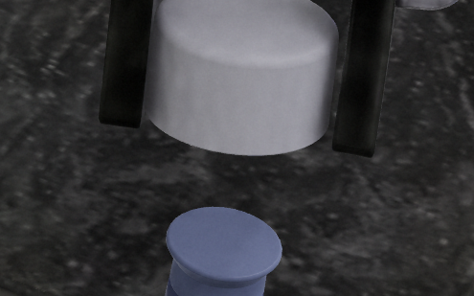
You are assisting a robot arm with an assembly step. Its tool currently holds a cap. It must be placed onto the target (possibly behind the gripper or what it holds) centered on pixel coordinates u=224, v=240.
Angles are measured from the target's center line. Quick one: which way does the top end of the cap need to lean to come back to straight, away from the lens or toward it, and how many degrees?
Toward the lens, 8°
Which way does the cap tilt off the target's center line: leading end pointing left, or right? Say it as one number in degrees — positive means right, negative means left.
3
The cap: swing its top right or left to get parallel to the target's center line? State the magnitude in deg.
right, 3°
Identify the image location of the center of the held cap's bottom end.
(236, 112)
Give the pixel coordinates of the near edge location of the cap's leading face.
(227, 154)
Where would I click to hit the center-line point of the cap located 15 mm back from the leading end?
(245, 33)
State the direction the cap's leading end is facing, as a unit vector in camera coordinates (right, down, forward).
[-0.12, 0.86, 0.50]
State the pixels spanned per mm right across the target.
5.7
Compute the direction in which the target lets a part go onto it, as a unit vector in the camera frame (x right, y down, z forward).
[-0.16, 0.78, 0.61]
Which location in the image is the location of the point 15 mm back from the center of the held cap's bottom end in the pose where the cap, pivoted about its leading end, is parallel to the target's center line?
(249, 39)
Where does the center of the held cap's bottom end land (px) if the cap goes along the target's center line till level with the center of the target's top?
(213, 238)
